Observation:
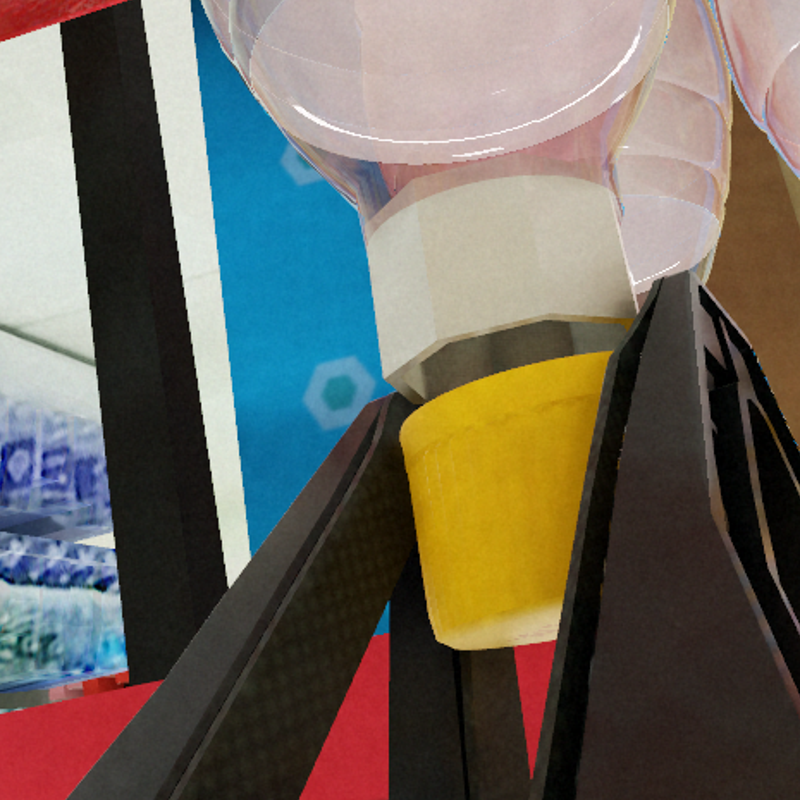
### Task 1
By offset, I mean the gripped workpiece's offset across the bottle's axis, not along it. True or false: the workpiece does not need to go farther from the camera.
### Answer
True

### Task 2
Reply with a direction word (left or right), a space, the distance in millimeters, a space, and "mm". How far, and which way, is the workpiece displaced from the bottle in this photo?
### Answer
right 3 mm
